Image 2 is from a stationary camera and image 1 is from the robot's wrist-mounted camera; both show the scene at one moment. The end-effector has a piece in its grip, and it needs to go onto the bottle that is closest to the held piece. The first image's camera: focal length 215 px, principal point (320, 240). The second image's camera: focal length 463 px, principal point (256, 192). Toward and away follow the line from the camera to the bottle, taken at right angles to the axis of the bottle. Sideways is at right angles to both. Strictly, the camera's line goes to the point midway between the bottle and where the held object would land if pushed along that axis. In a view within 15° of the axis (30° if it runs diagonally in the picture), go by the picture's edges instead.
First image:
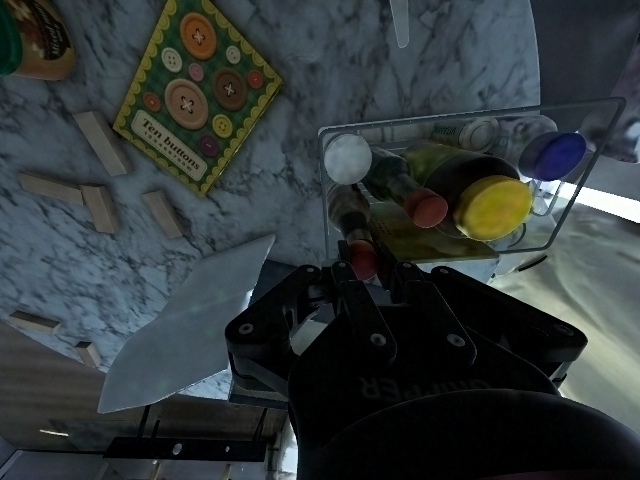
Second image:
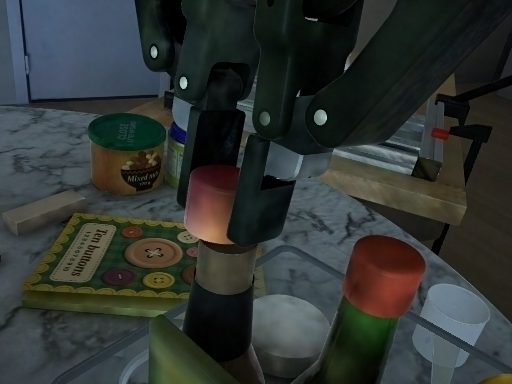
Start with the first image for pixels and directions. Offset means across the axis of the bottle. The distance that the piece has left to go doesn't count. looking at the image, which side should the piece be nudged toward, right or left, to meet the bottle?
right
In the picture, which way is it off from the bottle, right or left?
left
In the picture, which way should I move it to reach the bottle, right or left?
right
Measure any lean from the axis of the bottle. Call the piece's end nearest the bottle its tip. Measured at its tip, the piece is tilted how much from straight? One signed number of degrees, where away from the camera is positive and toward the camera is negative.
+6°
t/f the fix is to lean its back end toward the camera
false
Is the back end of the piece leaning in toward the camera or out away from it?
toward
